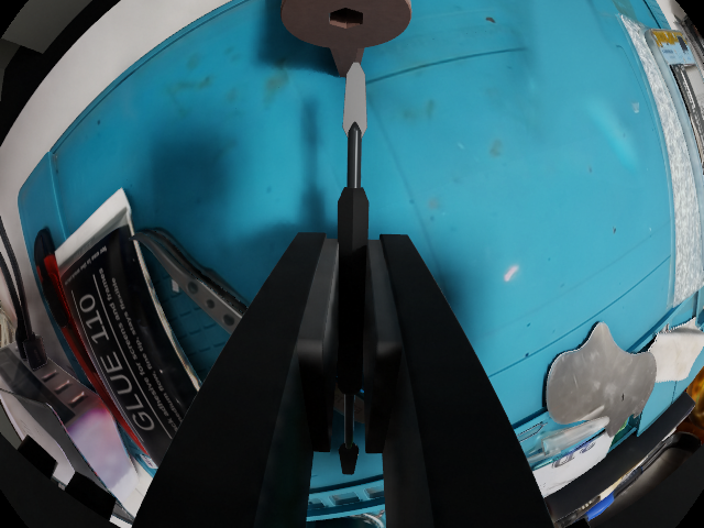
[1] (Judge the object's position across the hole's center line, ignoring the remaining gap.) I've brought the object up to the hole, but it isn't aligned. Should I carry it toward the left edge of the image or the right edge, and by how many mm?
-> The left edge, 2.3 mm
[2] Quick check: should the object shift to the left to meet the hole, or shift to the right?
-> It should shift to the left.
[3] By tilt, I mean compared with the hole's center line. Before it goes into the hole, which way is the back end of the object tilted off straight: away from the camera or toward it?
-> The back end is tilted 8° away from the camera.
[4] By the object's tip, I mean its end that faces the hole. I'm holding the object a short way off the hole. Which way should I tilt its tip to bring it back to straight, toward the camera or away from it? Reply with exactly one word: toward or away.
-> away
